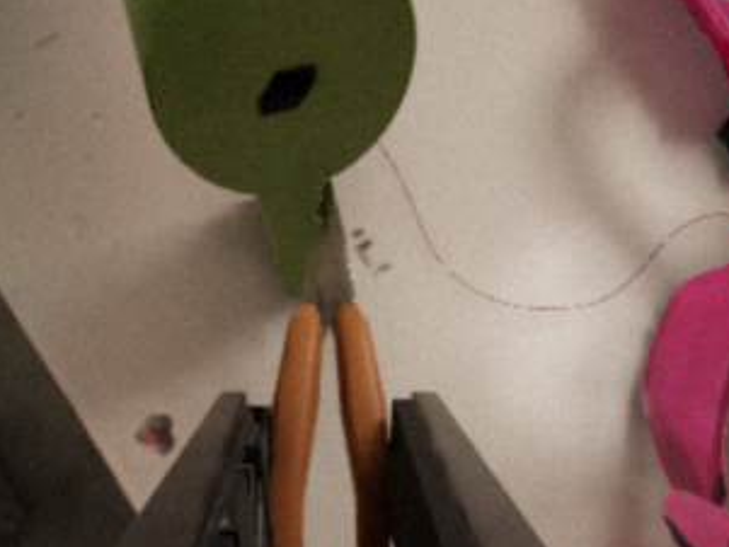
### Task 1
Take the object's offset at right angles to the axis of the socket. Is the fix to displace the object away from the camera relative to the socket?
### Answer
No
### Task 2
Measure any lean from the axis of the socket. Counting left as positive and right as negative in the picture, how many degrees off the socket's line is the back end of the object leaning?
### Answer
14°
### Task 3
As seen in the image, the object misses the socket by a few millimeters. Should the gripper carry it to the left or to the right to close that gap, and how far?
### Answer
To the left, 2.7 mm
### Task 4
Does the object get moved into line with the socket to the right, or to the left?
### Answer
left
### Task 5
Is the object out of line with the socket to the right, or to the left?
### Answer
right
